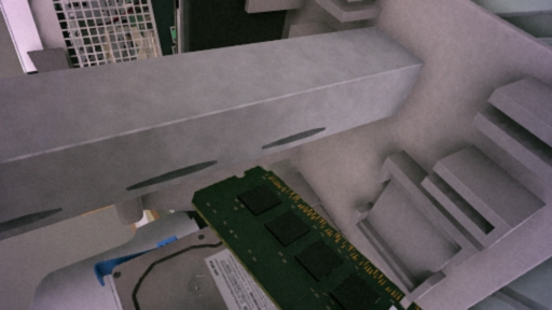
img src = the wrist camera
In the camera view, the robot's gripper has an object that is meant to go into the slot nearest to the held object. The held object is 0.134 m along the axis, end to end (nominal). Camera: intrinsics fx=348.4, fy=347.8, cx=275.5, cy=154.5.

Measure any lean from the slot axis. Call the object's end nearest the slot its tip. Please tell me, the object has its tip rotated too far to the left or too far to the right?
Too far to the left.
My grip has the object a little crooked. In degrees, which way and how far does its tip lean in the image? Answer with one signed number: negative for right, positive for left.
10°
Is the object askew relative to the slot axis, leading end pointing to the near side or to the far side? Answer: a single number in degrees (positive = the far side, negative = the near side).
1
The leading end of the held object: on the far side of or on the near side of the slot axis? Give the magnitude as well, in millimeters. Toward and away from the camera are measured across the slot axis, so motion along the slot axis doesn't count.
near side, 3.0 mm
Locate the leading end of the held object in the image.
(227,179)
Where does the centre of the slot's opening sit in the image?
(175,174)
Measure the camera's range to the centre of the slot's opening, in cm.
12.6 cm
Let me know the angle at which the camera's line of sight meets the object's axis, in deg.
58 degrees
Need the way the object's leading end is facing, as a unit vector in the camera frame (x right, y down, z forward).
[-0.66, -0.58, 0.48]
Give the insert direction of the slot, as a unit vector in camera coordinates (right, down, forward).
[-0.51, -0.68, 0.52]
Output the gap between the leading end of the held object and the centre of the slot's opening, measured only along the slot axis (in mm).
14.0 mm
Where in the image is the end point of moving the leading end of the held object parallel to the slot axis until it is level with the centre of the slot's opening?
(209,150)
